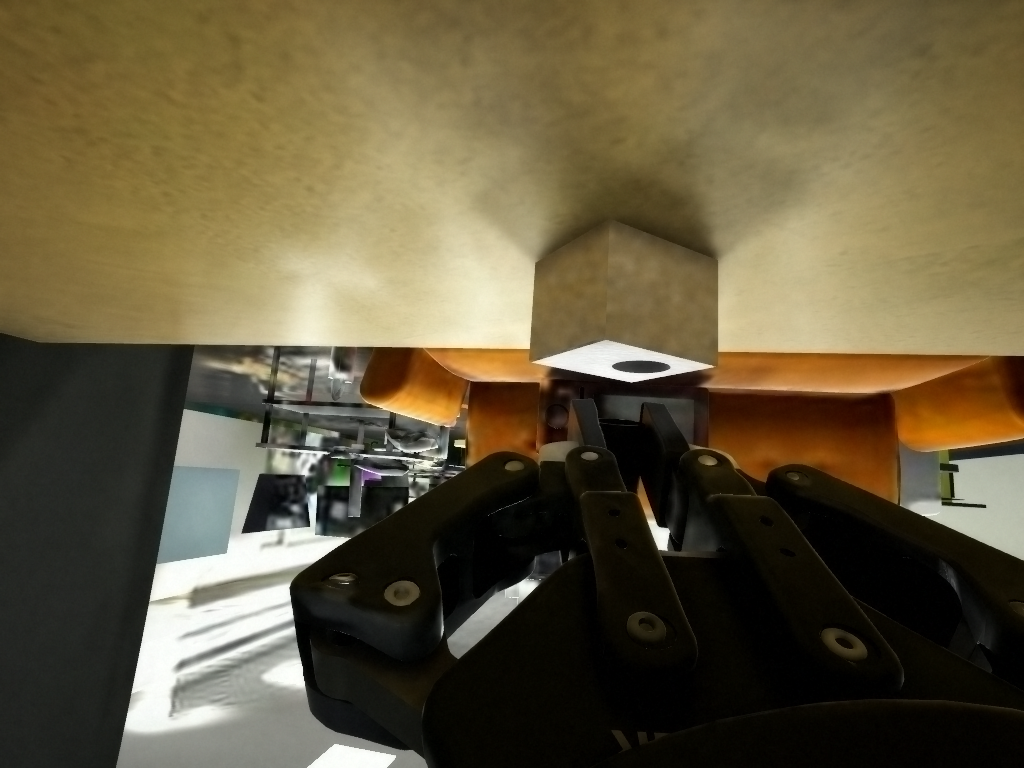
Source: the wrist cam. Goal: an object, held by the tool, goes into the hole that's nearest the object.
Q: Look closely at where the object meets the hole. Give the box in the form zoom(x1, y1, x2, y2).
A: zoom(510, 300, 720, 510)
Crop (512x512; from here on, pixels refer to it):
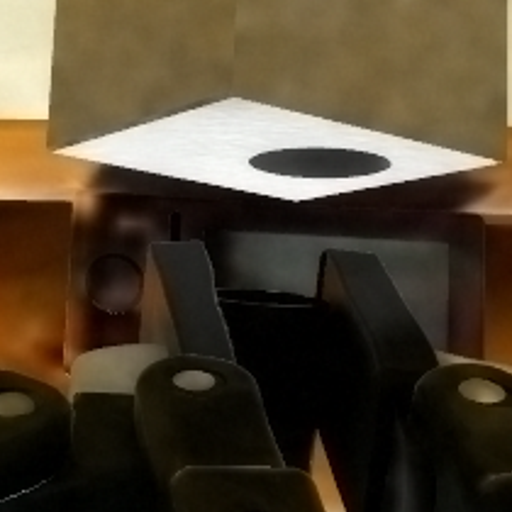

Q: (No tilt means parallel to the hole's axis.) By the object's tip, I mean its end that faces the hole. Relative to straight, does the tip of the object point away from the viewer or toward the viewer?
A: toward

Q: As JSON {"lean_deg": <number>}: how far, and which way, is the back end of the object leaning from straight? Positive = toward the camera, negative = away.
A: {"lean_deg": -13.6}

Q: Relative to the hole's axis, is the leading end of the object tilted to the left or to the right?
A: Right

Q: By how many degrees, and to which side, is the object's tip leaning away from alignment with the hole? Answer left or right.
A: 1.9 degrees, right

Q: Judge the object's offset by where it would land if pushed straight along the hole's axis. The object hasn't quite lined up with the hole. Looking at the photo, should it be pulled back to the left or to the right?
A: It should be pulled back to the right.

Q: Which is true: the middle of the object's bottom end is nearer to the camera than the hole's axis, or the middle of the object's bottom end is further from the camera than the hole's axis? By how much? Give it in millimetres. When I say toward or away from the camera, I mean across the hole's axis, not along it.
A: Nearer, 12.4 mm

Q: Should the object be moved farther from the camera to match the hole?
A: Yes
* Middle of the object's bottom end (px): (261, 296)
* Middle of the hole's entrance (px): (319, 163)
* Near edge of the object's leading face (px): (259, 304)
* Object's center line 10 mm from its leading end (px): (257, 374)
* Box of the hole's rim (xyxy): [248, 147, 391, 178]
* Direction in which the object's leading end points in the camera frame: [0.05, -1.00, -0.06]
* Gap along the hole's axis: 20.5 mm
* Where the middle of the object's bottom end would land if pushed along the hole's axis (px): (267, 141)
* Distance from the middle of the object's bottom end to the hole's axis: 14.2 mm
